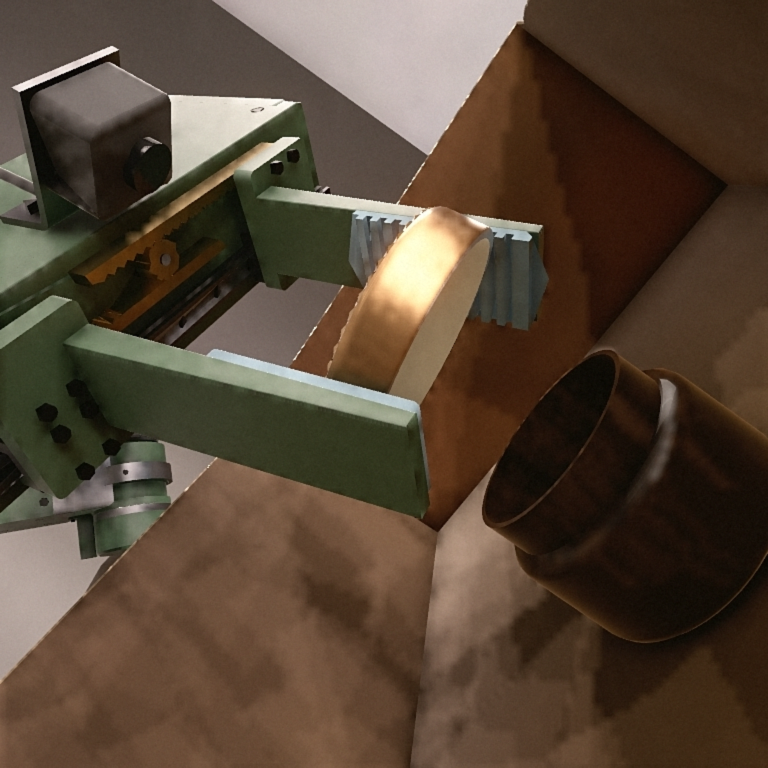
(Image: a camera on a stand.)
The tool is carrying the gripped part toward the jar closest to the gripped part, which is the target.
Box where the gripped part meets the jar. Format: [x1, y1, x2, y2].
[290, 190, 720, 620]
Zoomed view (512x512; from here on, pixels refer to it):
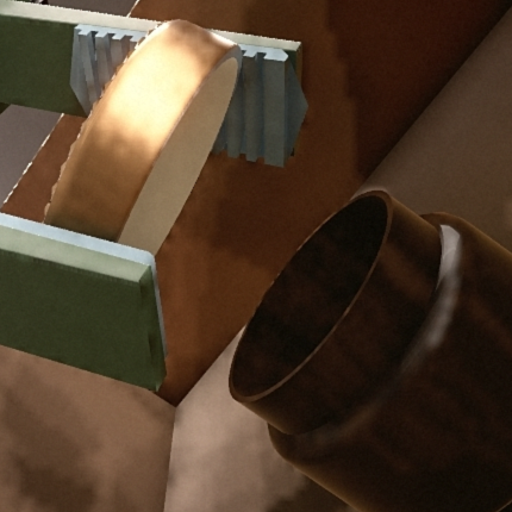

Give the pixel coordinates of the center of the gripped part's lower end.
(170, 190)

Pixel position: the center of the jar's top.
(304, 293)

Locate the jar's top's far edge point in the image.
(277, 274)

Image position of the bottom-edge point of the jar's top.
(230, 396)

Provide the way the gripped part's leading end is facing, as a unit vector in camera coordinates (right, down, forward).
[0.87, 0.46, -0.19]

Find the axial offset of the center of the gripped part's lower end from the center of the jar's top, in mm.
31 mm

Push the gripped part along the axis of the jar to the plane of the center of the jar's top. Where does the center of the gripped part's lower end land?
(313, 290)

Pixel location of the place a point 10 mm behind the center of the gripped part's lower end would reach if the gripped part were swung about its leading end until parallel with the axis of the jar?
(124, 158)

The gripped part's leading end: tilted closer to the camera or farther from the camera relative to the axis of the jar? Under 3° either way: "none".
Closer

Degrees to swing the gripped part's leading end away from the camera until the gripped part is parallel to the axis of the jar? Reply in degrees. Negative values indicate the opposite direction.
14

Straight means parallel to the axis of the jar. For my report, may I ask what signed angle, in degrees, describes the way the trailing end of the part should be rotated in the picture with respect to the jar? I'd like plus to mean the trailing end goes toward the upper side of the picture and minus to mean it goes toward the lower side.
+8°

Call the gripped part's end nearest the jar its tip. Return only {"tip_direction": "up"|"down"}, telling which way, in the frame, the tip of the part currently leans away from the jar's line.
{"tip_direction": "up"}

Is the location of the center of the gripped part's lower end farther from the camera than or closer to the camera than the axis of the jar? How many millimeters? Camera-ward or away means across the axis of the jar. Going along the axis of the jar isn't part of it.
Closer, 3 mm

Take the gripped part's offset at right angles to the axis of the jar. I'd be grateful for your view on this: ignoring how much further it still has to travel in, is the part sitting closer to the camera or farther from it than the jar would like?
closer

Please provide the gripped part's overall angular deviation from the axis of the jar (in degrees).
16°

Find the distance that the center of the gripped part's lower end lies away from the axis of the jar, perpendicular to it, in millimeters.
3 mm
